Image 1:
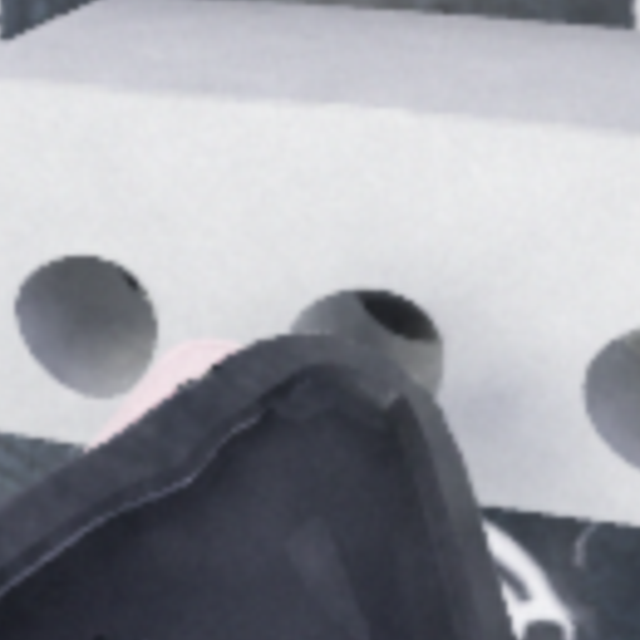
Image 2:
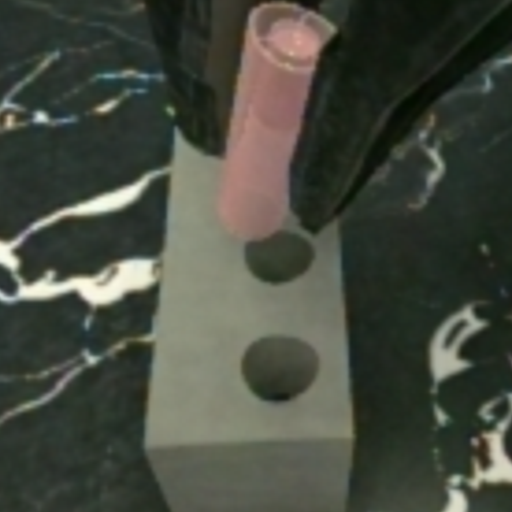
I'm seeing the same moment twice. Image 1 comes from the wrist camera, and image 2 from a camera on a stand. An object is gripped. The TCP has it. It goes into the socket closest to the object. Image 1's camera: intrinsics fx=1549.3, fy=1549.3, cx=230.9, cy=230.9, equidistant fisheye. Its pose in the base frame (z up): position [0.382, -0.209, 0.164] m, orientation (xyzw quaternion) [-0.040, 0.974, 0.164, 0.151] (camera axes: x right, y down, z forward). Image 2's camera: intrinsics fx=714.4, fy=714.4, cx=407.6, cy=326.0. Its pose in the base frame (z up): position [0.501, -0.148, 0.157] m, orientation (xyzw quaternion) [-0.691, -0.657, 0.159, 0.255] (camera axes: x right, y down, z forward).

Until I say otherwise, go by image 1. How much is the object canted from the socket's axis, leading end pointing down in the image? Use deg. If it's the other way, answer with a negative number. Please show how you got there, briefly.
Leading end at [226, 399]
10 mm back along its center line: [170, 479]
If it were straight, that would be at [182, 456]
The difference has a component of 26.9 px down in the image
At about 12.49 px/mm, that's 26.9 / 12.49 = 2.2 mm
Its back end leans asin(2.2 / 10) = 13° that way, so its leading end points up in the image
Answer: -13
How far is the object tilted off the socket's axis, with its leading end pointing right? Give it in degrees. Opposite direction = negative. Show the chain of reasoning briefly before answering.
Leading end at [226, 399]
10 mm back along its center line: [170, 479]
If it were straight, that would be at [182, 456]
The difference has a component of 14.0 px left
At about 13.47 px/mm, that's 14.0 / 13.47 = 1.0 mm
Its back end leans asin(1.0 / 10) = 6° that way, so its leading end points right
Answer: 6
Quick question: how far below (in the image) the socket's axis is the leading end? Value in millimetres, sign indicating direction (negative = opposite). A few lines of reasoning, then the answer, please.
Leading end at [226, 399], socket at [366, 362]
Gap along the axis ≈ 19.5 mm
Pushed straight in, it lands at [296, 308]
Its miss has a component of 45.6 px up in the image
Scale that way ≈ 10.6 px/mm
Offset = 45.6 / 10.6 = 4.3 mm
Answer: -4.3
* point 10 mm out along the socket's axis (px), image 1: [337, 409]
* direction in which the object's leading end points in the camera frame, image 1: [0.40, -0.49, 0.77]
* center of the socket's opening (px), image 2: [278, 255]
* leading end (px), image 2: [250, 212]
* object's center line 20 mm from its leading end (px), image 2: [270, 133]
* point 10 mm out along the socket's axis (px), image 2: [276, 222]
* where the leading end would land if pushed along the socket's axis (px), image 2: [256, 280]
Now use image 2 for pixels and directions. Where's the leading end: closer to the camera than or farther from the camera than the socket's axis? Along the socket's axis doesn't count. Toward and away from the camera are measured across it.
closer
